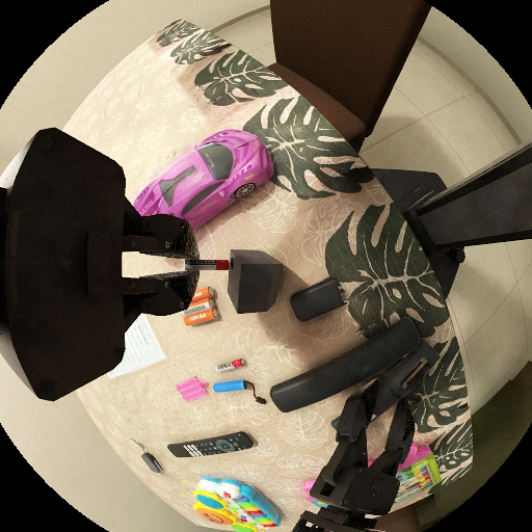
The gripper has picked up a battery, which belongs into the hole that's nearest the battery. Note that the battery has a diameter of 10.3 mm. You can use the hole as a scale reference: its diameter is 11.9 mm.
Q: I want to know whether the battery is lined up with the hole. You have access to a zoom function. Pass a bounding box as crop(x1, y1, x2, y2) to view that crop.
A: crop(150, 210, 260, 320)
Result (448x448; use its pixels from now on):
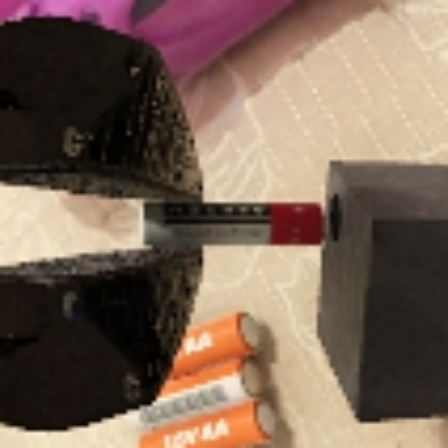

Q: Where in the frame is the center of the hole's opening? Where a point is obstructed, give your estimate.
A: (335, 217)

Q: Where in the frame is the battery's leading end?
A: (324, 224)

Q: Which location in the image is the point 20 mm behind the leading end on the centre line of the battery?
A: (243, 224)

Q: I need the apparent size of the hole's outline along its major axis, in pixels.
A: 48 px

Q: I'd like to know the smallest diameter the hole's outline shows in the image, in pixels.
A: 11 px

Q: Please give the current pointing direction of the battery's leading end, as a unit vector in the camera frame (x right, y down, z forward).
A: [0.92, 0.00, 0.40]

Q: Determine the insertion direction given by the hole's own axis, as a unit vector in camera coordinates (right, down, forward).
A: [0.92, 0.00, 0.38]

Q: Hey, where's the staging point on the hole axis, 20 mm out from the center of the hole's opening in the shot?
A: (255, 217)

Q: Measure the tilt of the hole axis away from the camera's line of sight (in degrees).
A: 77°

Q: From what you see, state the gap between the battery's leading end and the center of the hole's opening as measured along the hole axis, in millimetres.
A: 4 mm

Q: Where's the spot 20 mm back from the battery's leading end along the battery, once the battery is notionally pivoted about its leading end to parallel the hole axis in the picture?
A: (243, 224)

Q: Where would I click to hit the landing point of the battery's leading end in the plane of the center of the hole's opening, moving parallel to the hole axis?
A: (339, 224)

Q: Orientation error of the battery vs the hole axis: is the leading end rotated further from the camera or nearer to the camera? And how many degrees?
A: further, 1°

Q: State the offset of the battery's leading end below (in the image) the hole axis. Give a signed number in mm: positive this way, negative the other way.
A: 2

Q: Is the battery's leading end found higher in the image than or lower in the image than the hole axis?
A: lower

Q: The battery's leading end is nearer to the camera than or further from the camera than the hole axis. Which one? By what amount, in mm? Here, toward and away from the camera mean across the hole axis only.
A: Hard to tell from this view: somewhere between 12 mm nearer and 7 mm further. A closer look or another angle would help.
